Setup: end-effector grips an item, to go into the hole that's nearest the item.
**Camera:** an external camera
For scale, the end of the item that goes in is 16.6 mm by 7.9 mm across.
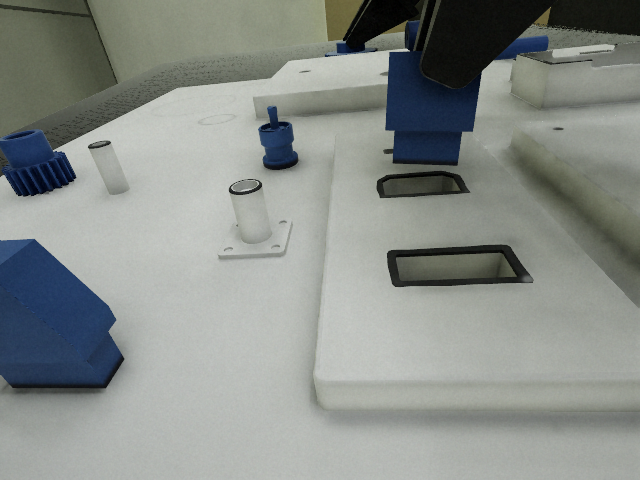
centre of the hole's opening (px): (419,183)
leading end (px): (424,161)
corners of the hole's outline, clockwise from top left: (381,177), (451,172), (462,190), (384,195)
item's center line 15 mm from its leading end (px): (429,102)
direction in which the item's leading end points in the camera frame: [0.02, 0.91, 0.42]
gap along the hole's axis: 5 mm
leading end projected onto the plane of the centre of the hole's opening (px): (423,178)
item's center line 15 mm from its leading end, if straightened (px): (427,104)
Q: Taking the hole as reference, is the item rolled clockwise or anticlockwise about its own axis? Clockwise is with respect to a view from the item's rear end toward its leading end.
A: clockwise
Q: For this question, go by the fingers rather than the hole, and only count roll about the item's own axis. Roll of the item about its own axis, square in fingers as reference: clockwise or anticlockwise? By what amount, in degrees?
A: clockwise, 9°
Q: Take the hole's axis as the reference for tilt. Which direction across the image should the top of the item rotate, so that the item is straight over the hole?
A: Left
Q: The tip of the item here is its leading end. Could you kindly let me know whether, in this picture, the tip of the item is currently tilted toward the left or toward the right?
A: The tip is tilted toward the left.
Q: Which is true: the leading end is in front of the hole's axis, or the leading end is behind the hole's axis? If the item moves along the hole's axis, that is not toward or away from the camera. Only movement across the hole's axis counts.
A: behind
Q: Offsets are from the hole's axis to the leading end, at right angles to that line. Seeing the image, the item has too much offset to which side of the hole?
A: The right
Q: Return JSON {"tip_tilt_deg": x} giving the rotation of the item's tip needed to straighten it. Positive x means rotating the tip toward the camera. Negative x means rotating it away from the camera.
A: {"tip_tilt_deg": -9}
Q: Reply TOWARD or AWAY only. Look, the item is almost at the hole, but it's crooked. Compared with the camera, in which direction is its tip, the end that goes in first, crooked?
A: TOWARD
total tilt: 9°
